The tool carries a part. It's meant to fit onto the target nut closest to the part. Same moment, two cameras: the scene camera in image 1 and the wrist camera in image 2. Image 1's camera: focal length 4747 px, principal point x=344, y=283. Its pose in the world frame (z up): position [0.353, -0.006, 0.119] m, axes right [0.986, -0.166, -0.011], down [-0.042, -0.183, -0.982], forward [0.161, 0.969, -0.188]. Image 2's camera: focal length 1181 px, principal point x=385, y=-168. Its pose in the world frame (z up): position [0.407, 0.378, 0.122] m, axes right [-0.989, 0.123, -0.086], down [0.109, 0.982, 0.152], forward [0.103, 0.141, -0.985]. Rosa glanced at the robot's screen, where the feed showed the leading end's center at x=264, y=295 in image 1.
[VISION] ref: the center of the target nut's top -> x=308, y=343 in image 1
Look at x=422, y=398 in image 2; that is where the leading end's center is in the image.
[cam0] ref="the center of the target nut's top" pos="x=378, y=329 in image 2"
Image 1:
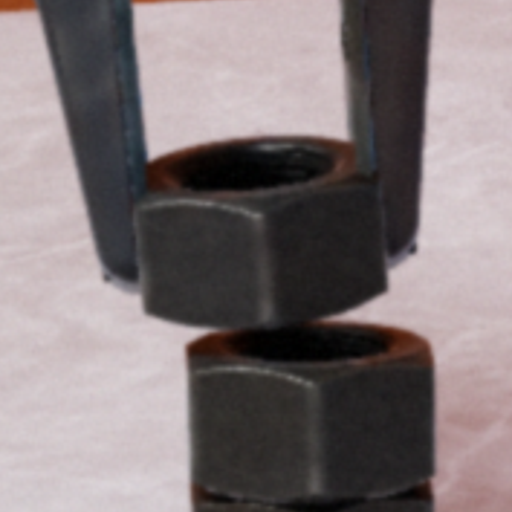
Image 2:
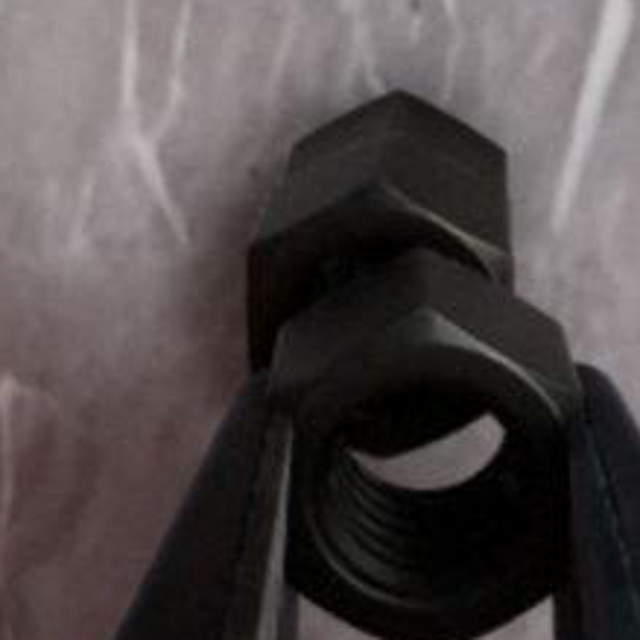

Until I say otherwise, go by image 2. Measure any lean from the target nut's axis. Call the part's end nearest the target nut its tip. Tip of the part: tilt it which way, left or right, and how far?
4° to the right

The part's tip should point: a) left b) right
b

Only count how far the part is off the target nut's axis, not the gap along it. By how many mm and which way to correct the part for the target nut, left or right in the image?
4.5 mm left

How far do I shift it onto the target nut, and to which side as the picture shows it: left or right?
4.5 mm to the left

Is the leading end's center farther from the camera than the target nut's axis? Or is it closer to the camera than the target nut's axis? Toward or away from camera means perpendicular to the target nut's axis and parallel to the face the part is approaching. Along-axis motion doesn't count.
Farther

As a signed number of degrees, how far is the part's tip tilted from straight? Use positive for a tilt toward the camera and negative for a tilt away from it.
-6°

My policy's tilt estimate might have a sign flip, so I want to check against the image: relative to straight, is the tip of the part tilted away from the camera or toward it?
The tip is tilted away from the camera.
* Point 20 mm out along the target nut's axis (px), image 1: x=306, y=137
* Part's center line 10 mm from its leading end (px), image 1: x=255, y=195
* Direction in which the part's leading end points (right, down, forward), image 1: [0.08, 0.96, 0.28]
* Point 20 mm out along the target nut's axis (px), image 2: x=351, y=490
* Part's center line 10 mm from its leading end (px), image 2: x=424, y=469
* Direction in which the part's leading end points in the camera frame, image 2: [0.01, -0.06, 1.00]
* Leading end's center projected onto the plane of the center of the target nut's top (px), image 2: x=425, y=368
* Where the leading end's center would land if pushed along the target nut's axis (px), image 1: x=264, y=337
